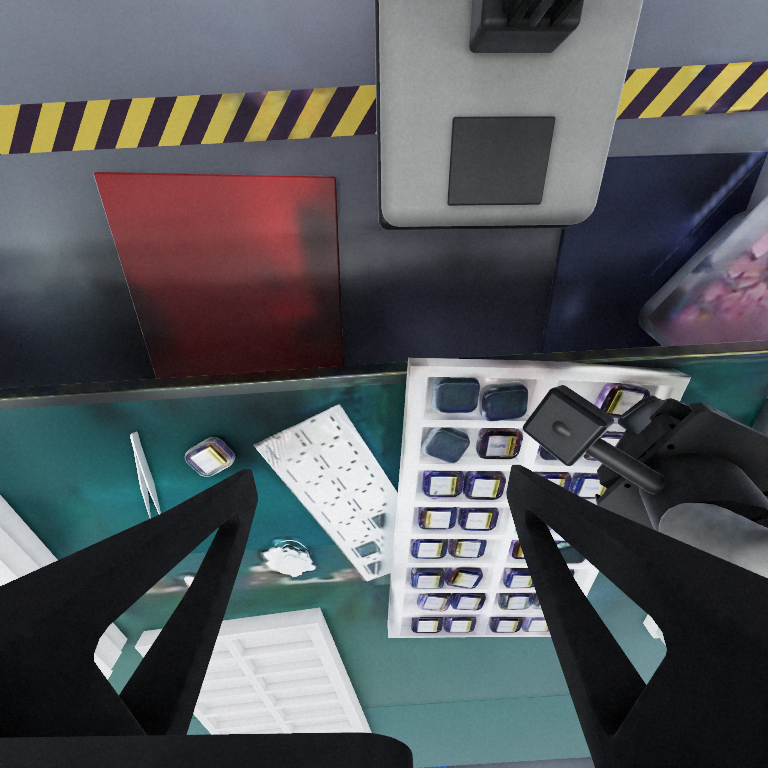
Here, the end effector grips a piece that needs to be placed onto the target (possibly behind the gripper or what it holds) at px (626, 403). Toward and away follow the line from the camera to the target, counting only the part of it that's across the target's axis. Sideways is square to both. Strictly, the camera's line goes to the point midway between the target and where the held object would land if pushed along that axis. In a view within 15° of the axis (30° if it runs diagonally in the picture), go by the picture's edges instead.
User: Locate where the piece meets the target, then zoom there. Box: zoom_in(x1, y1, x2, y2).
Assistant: zoom_in(580, 360, 710, 490)
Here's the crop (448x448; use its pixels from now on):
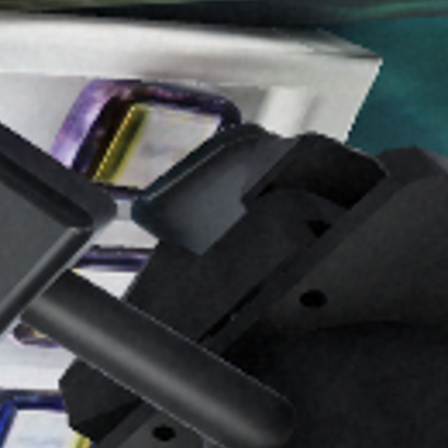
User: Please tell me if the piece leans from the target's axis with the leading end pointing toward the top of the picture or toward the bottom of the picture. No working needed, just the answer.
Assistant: up
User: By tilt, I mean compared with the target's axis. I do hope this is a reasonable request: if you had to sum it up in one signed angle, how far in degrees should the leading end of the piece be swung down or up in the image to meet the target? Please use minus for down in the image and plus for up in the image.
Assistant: -5°
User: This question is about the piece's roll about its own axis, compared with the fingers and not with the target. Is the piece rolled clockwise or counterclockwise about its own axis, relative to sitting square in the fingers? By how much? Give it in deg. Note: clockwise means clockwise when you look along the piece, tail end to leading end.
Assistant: 16° clockwise
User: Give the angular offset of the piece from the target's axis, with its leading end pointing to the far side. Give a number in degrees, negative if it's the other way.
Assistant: -11
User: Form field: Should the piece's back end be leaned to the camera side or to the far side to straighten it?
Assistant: The back end should be leaned 11° to the camera side.
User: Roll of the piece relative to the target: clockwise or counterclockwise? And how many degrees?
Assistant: 24° clockwise
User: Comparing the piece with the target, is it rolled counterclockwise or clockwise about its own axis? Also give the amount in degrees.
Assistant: 24° clockwise
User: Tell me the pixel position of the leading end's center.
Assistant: [218, 192]
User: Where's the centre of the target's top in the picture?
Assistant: [158, 150]
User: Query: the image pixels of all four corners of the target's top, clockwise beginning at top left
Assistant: [134, 103], [226, 117], [181, 196], [92, 183]
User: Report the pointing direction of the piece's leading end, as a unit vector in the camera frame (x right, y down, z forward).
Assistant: [-0.14, -0.57, 0.81]
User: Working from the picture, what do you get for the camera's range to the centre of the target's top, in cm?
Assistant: 41.2 cm
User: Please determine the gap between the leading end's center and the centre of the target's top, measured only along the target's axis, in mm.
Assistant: 27
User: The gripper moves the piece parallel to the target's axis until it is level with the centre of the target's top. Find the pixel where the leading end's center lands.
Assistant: [149, 146]
